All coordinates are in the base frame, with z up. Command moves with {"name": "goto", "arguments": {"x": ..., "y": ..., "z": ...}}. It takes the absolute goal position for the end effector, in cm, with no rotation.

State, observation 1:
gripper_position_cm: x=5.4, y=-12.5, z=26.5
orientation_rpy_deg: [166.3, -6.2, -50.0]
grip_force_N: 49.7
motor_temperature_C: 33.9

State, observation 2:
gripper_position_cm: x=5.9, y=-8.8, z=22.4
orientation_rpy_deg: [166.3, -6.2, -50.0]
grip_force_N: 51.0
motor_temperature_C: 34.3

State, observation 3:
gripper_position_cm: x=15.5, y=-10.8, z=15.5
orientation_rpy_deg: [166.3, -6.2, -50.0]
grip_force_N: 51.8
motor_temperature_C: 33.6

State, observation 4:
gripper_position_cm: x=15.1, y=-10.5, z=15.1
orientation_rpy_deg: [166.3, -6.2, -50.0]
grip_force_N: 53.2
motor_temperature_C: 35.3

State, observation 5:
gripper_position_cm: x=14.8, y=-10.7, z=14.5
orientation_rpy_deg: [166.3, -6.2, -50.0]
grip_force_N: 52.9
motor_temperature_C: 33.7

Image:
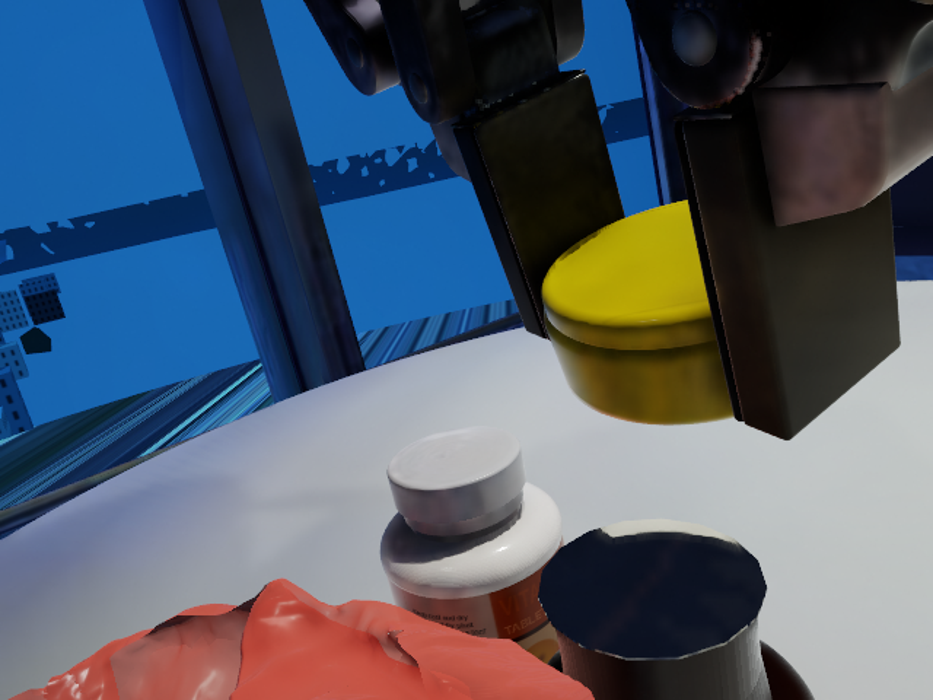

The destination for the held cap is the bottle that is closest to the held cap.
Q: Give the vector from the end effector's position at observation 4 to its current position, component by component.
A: x=-0.3, y=-0.2, z=-0.6
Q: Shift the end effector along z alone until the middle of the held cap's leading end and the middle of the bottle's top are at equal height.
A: {"name": "goto", "arguments": {"x": 14.8, "y": -10.7, "z": 10.7}}
